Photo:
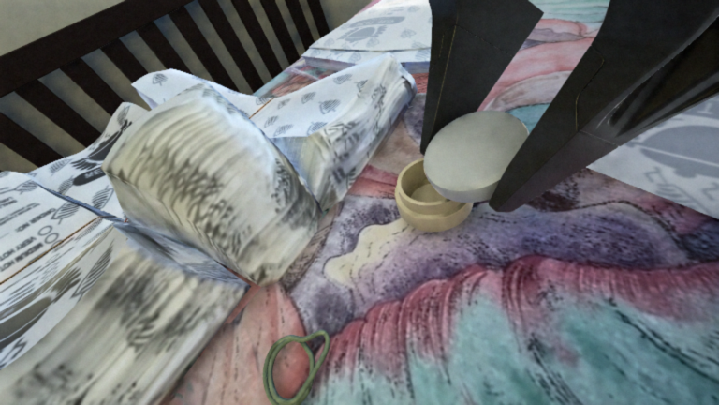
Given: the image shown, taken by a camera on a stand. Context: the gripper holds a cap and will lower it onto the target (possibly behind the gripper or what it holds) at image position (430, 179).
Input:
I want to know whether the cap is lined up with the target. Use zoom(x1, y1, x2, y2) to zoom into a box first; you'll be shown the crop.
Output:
zoom(310, 0, 650, 340)
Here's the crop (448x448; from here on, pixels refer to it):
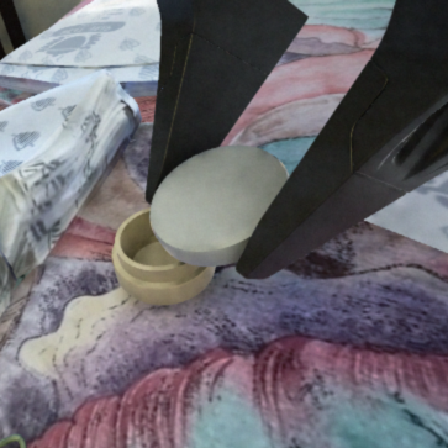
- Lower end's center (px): (218, 211)
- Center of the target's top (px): (159, 235)
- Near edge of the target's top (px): (159, 271)
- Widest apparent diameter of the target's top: 94 px
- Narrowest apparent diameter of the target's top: 64 px
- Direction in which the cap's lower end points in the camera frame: [0.56, 0.47, 0.68]
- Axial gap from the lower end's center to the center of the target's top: 16.2 mm
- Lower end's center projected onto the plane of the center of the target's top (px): (217, 247)
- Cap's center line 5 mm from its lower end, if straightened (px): (219, 199)
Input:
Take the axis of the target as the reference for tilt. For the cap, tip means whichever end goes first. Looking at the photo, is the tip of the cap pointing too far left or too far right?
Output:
It's pointing too far right.
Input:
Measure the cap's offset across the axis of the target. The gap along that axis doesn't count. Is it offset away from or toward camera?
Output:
Toward
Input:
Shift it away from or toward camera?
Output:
Away
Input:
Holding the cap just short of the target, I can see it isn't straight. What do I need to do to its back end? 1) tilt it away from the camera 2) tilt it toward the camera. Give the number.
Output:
1
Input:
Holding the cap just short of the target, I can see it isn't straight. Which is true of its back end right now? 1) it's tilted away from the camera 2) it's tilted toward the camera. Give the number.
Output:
2
